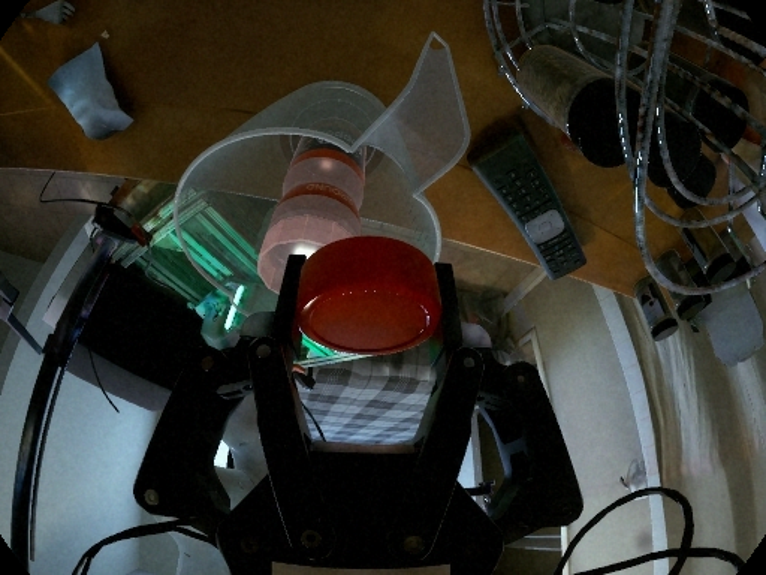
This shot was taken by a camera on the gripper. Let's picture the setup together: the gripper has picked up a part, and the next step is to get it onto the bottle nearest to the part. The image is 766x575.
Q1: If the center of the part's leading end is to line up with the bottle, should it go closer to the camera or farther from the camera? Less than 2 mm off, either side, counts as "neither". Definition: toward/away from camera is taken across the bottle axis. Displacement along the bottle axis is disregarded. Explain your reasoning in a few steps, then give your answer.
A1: Leading end at (368, 284), bottle at (306, 275)
Gap along the axis ≈ 14.2 mm
Pushed straight on, it lands at (369, 257)
Its miss has a component of 25.6 px closer to the camera
Scale that way ≈ 1.45 px/mm
Offset = 25.6 / 1.45 = 17.7 mm
Answer: Farther
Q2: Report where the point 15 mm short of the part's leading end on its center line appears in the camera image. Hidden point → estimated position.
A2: (368, 316)
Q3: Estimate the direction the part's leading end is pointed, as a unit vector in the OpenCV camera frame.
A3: [-0.03, -0.80, 0.61]
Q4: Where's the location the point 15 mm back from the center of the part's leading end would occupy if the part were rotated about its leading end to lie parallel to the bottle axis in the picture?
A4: (366, 316)
